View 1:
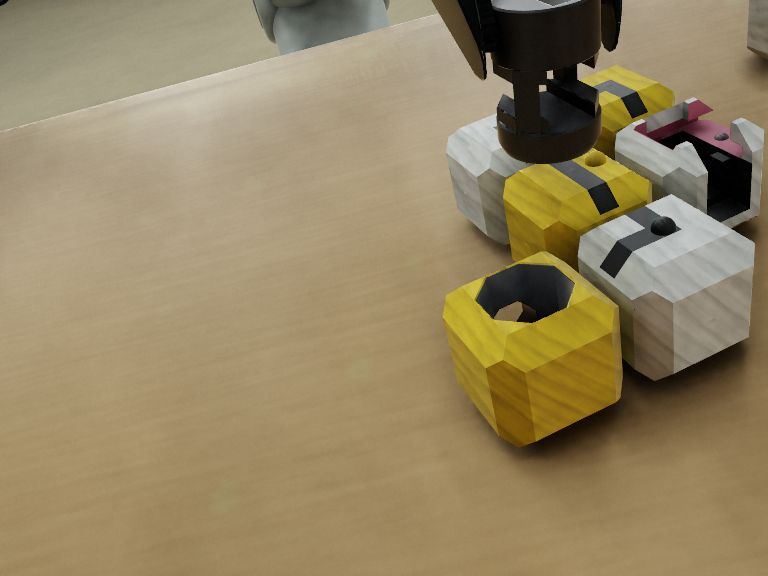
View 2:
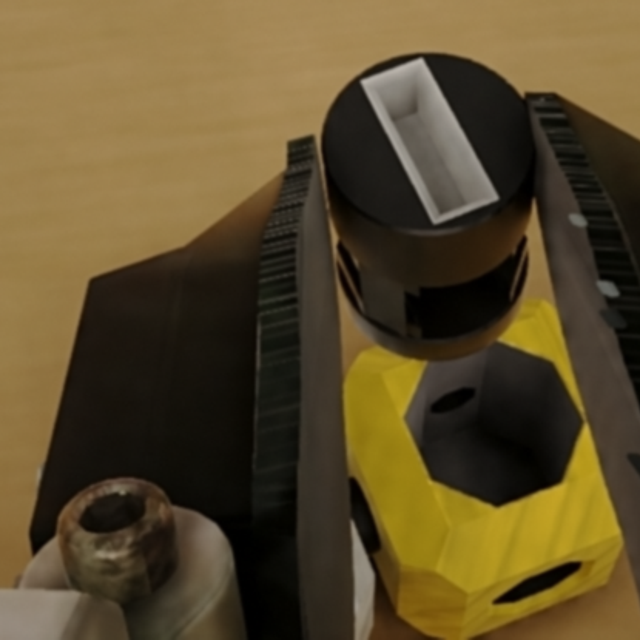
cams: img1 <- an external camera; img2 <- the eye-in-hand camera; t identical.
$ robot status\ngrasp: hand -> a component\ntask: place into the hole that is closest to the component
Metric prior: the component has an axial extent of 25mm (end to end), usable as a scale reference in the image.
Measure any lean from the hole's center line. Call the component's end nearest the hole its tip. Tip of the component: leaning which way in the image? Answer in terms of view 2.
Right

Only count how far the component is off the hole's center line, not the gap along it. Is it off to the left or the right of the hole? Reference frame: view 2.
left

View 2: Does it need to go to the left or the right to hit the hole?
right

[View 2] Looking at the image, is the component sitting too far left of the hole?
Yes
